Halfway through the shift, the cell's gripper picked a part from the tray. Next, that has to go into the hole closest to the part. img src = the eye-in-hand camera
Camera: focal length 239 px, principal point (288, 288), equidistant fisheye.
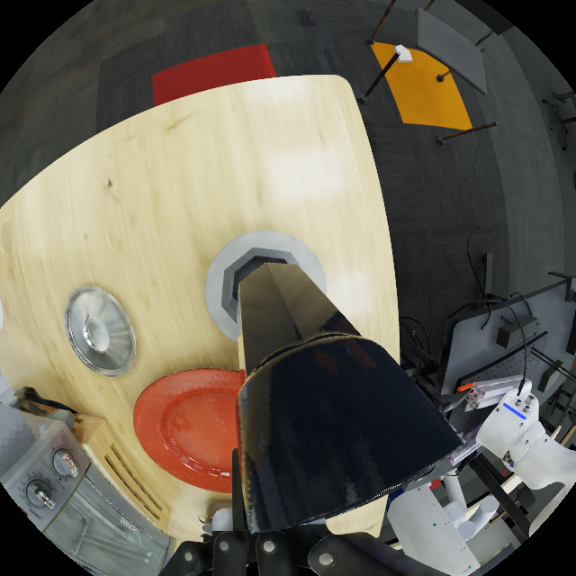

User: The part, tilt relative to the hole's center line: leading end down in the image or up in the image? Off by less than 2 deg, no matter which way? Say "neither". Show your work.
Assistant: Leading end at (275, 297)
50 mm back along its center line: (296, 349)
If it were straight, that would be at (282, 322)
The difference has a component of 30.3 px down in the image
At about 1.85 px/mm, that's 30.3 / 1.85 = 16.4 mm
Its back end leans asin(16.4 / 50) = 19° that way, so its leading end points up in the image
=> up
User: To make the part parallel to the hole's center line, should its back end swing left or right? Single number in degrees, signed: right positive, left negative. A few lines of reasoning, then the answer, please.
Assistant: Leading end at (275, 297)
50 mm back along its center line: (296, 349)
If it were straight, that would be at (282, 322)
The difference has a component of 15.0 px right
At about 2.02 px/mm, that's 15.0 / 2.02 = 7.4 mm
Its back end leans asin(7.4 / 50) = 9° that way, so its leading end points left
=> -9
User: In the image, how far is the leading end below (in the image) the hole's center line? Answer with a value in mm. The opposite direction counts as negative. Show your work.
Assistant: Leading end at (275, 297), hole at (266, 293)
Gap along the axis ≈ 37.6 mm
Pushed straight in, it lands at (272, 286)
Its miss has a component of 6.9 px up in the image
Scale that way ≈ 1.18 px/mm
Offset = 6.9 / 1.18 = 5.8 mm
=> -5.8
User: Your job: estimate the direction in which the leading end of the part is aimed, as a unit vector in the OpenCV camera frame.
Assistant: [-0.26, -0.51, 0.82]
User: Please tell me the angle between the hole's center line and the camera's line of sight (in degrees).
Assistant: 13
